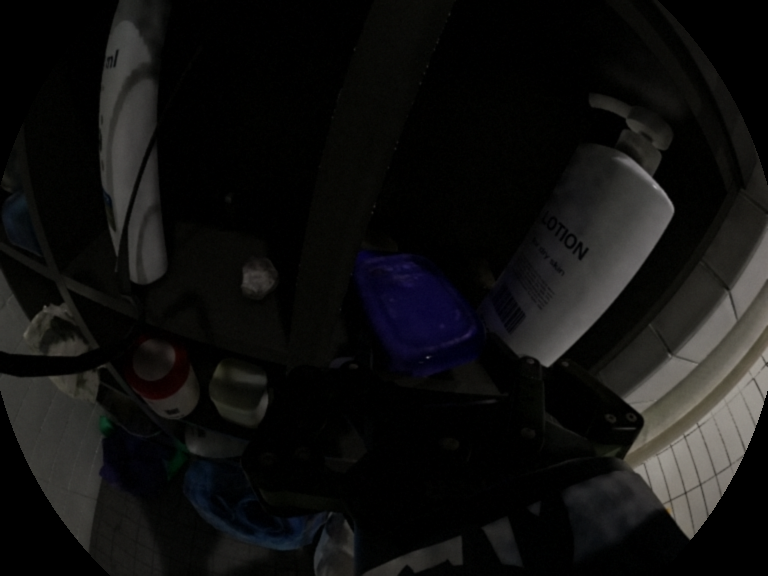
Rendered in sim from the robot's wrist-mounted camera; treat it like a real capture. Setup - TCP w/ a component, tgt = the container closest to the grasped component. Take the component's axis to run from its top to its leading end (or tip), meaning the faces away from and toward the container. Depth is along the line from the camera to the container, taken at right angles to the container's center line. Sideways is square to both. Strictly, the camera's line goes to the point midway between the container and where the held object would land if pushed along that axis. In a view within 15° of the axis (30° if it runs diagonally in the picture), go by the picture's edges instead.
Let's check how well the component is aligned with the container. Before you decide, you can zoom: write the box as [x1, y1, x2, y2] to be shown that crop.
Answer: [160, 140, 500, 480]
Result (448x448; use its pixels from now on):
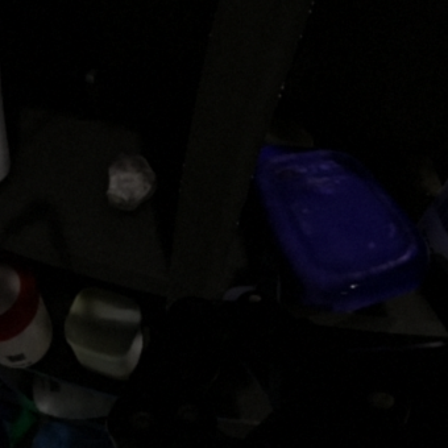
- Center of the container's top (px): (324, 200)
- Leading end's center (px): (330, 219)
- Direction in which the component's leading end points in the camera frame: [-0.03, 0.79, 0.61]
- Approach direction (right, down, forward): [-0.31, 0.72, 0.61]
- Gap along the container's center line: 14.5 mm
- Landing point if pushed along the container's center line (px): (320, 237)
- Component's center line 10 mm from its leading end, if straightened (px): (338, 205)
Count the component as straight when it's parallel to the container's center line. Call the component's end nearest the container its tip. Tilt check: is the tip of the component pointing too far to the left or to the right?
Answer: right
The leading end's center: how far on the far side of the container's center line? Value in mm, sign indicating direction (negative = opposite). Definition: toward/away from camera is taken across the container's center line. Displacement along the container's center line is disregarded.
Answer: -31.5
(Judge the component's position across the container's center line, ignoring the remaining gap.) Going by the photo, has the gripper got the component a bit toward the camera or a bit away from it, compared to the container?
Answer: A bit toward the camera, 31.5 mm.
